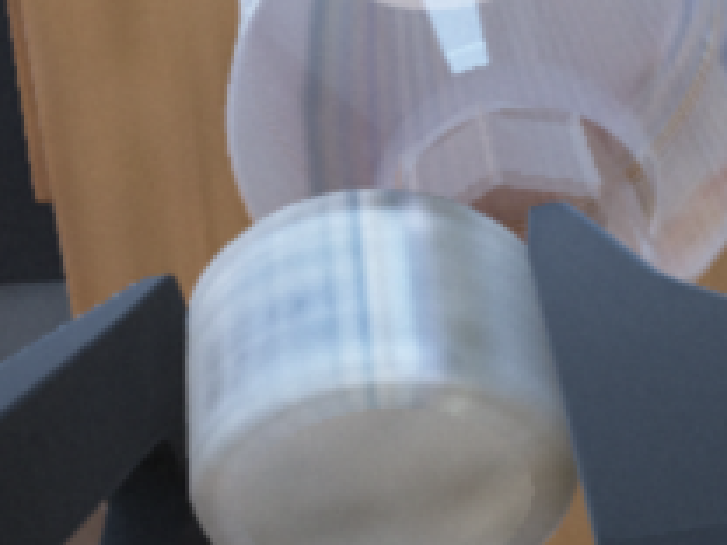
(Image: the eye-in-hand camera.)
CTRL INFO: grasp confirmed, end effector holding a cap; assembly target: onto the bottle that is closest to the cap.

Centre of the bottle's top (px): (524, 291)
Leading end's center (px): (367, 303)
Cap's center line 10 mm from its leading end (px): (376, 400)
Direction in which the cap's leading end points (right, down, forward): [-0.03, -0.63, 0.77]
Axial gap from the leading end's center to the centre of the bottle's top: 10.6 mm
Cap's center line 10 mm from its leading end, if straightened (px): (371, 369)
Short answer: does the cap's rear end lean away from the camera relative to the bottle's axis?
Yes
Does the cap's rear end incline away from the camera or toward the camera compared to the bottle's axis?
Away
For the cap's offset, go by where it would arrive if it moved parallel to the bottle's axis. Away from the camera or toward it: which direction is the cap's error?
Toward the camera.
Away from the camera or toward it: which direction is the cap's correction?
Away from the camera.
